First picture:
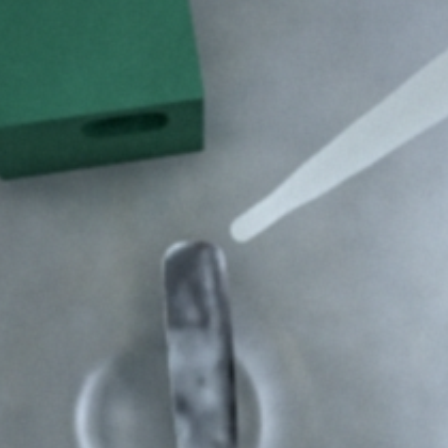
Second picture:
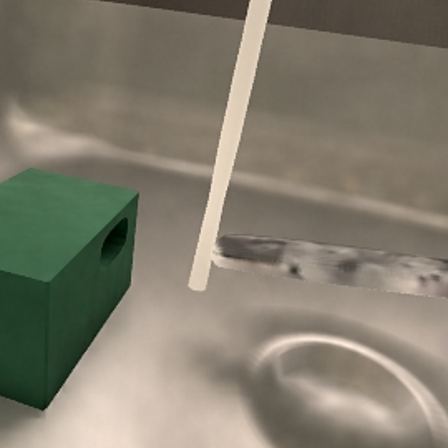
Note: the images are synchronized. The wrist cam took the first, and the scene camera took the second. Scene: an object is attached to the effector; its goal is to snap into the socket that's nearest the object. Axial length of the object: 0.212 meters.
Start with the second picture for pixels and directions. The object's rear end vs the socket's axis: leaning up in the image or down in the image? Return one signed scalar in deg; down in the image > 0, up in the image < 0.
-5
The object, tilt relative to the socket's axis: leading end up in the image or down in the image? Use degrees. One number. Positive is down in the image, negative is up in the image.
5
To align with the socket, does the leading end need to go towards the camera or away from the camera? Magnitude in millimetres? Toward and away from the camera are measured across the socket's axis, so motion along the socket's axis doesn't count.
9.7 mm towards
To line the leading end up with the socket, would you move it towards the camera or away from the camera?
towards
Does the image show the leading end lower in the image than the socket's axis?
no
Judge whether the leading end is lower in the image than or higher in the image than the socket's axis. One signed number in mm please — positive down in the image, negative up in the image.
-5.5
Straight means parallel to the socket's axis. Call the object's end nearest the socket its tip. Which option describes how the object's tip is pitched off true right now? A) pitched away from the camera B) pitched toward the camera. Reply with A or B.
A
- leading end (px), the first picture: [192, 244]
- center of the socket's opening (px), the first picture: [125, 125]
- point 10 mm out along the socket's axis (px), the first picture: [133, 169]
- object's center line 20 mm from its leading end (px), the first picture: [198, 323]
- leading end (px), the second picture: [215, 248]
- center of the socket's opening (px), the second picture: [114, 243]
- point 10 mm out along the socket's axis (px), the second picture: [145, 250]
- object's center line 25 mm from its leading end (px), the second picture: [294, 258]
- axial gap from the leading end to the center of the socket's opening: 29.5 mm
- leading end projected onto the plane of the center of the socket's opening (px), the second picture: [128, 228]
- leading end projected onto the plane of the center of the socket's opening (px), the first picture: [171, 119]
